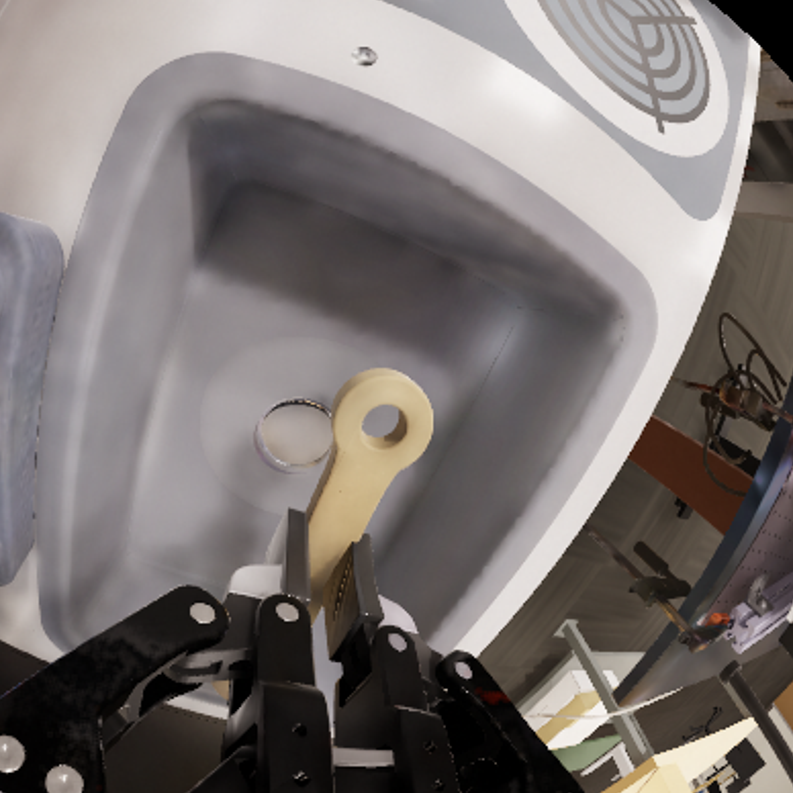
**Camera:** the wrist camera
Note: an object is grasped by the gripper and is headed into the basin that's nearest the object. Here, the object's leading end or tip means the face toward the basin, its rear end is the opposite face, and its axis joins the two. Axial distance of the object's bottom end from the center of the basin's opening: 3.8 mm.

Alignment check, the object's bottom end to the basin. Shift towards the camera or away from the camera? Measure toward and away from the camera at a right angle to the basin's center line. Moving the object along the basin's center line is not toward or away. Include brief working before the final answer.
Leading end at (299, 581), basin at (297, 517)
Gap along the axis ≈ 3.8 mm
Pushed straight in, it lands at (299, 574)
Its miss has a component of 56.8 px away from the camera
Scale that way ≈ 2.29 px/mm
Offset = 56.8 / 2.29 = 24.8 mm
=> towards
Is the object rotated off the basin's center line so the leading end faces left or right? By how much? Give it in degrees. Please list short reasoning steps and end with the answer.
Leading end at (299, 581)
10 mm back along its center line: (299, 601)
If it were straight, that would be at (299, 601)
The difference has a component of 0.3 px left
At about 2.97 px/mm, that's 0.3 / 2.97 = 0.1 mm
Its rear end leans asin(0.1 / 10) = 1° that way, so its leading end points right
=> 1° right
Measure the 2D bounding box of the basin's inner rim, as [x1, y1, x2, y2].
[65, 81, 641, 720]
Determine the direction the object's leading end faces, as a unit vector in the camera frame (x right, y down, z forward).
[-0.05, -0.45, 0.89]
